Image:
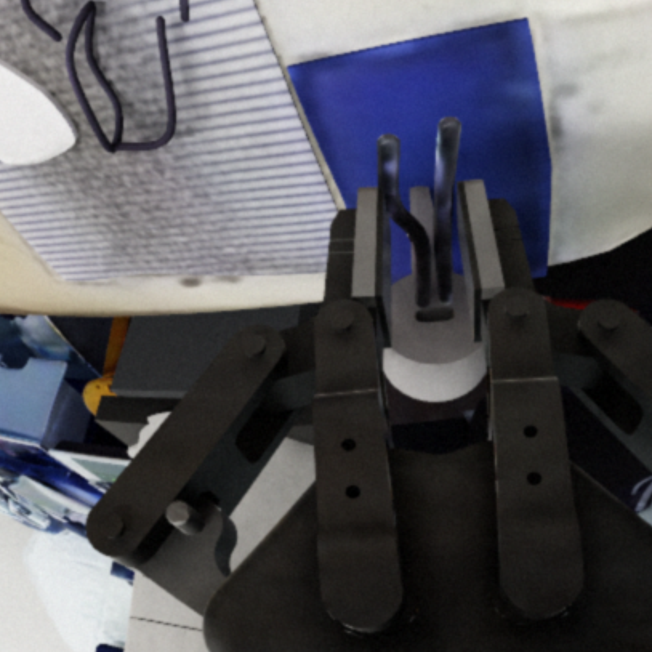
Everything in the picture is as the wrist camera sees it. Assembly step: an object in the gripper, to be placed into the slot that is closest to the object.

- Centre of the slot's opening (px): [435, 314]
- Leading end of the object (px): [434, 303]
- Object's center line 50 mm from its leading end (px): [433, 193]
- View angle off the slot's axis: 34°
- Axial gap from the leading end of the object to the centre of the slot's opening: 1.8 mm
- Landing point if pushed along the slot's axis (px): [434, 307]
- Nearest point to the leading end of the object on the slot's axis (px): [435, 311]
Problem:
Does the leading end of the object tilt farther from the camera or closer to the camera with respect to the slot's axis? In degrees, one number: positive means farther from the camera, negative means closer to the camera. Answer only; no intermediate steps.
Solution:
0
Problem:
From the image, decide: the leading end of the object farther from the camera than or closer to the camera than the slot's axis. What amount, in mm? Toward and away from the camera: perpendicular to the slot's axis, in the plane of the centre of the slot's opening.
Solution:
Farther, 3.1 mm
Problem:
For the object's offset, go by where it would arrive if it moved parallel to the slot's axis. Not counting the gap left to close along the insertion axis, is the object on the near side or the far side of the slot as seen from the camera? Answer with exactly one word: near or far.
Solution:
far
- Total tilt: 1°
